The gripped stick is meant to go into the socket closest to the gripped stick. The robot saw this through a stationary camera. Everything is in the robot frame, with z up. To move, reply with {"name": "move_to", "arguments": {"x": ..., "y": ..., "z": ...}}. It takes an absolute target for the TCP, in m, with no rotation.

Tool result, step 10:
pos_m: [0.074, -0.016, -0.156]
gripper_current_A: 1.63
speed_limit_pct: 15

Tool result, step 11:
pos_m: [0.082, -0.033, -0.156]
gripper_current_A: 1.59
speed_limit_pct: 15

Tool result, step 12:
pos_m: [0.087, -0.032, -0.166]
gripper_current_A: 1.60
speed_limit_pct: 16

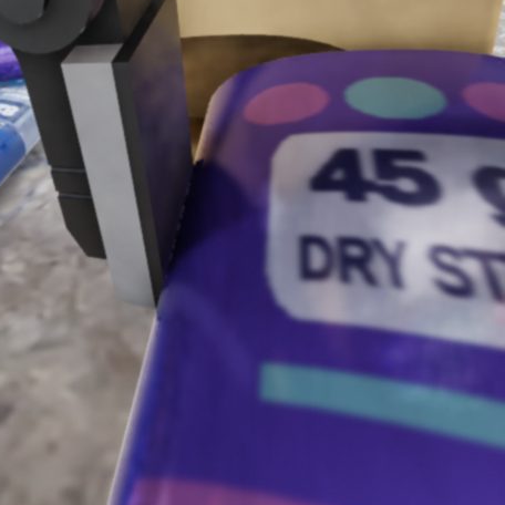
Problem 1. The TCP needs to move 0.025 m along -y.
{"name": "move_to", "arguments": {"x": 0.087, "y": -0.057, "z": -0.166}}
